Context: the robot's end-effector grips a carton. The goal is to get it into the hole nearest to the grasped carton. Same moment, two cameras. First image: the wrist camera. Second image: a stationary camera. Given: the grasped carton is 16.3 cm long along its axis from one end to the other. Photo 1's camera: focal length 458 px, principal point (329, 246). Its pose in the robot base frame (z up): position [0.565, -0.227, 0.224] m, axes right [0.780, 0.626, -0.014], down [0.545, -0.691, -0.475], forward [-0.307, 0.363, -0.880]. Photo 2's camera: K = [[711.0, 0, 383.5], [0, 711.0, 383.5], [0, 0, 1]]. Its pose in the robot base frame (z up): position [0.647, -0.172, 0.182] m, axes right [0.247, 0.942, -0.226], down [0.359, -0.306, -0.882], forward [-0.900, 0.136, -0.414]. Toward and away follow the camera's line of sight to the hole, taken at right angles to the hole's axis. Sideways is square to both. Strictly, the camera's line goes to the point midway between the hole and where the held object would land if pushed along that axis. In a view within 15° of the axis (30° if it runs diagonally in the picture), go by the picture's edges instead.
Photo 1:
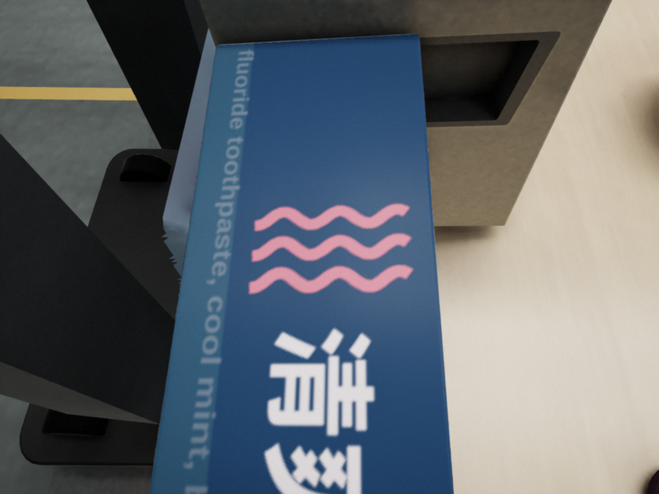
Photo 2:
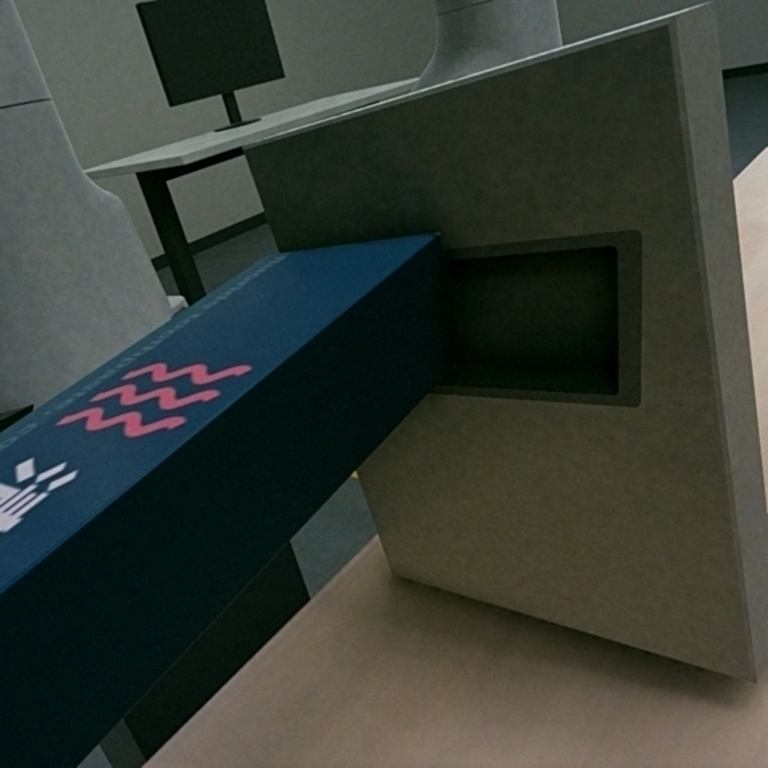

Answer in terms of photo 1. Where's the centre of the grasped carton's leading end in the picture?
(313, 78)
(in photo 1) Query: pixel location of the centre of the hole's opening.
(422, 87)
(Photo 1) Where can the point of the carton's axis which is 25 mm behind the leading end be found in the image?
(309, 152)
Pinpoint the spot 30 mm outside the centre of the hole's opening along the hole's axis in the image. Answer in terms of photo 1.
(428, 169)
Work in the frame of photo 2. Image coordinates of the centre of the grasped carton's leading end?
(360, 301)
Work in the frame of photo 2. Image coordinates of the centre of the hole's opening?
(491, 326)
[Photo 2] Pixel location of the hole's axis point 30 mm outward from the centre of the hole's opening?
(403, 395)
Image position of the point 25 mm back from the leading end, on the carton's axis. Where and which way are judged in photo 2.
(286, 358)
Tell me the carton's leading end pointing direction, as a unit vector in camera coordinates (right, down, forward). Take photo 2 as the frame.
[0.58, -0.53, 0.62]
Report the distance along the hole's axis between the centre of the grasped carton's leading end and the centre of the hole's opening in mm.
3 mm
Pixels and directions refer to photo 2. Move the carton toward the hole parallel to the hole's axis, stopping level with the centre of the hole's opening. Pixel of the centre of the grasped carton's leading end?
(369, 296)
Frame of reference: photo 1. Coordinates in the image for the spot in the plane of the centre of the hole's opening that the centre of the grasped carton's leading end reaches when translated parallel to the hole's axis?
(314, 70)
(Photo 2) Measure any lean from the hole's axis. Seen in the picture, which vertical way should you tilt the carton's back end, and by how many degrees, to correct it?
Up, 5°
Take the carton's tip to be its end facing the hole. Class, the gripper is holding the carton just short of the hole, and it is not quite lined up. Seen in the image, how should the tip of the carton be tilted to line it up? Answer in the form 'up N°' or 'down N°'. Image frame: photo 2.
down 5°
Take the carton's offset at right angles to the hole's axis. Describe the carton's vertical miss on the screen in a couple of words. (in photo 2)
Too far up
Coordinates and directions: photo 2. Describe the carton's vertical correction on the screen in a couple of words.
Move it down
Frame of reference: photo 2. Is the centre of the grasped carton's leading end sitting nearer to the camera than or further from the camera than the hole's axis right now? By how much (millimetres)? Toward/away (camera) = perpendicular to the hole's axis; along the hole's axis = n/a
25 mm further
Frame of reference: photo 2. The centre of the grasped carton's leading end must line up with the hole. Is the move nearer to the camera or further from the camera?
nearer
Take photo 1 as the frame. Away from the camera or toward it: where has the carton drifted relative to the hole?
Toward it
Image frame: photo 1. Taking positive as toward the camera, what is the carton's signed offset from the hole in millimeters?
+7 mm
